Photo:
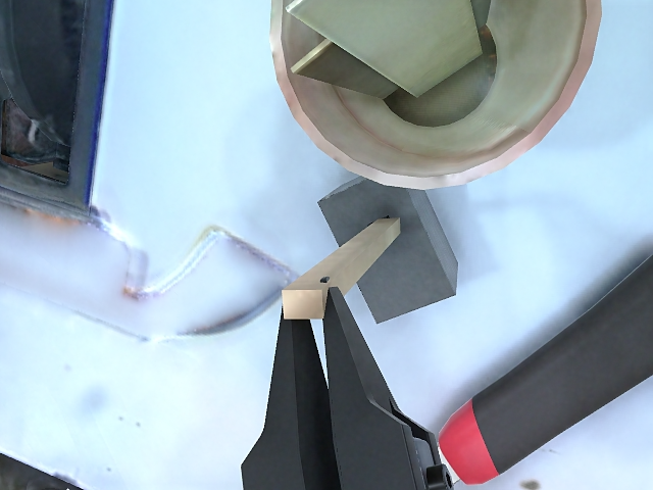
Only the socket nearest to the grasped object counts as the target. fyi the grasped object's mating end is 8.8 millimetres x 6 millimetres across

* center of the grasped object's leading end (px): (389, 225)
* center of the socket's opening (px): (381, 228)
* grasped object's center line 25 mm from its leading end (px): (378, 235)
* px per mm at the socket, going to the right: 2.5
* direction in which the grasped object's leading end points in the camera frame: [0.27, -0.17, 0.95]
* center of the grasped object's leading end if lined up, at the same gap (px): (380, 229)
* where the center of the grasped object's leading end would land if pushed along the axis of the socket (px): (390, 224)
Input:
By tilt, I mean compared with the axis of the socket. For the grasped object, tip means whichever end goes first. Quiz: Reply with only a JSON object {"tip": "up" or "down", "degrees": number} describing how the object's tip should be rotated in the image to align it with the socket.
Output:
{"tip": "up", "degrees": 5}
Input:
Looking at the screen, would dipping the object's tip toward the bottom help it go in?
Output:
No
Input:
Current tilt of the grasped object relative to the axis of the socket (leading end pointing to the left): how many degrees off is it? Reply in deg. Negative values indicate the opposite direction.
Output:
-1
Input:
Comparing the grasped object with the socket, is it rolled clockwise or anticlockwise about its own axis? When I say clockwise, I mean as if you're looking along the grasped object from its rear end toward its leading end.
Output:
clockwise
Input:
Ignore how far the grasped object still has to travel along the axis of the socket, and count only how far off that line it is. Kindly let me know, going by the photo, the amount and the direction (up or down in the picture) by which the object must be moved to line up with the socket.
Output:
Down, 2 mm
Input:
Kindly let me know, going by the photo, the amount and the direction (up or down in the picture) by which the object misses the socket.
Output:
Up, 2 mm
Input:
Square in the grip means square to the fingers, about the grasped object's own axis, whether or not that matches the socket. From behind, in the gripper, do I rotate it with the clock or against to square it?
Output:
against
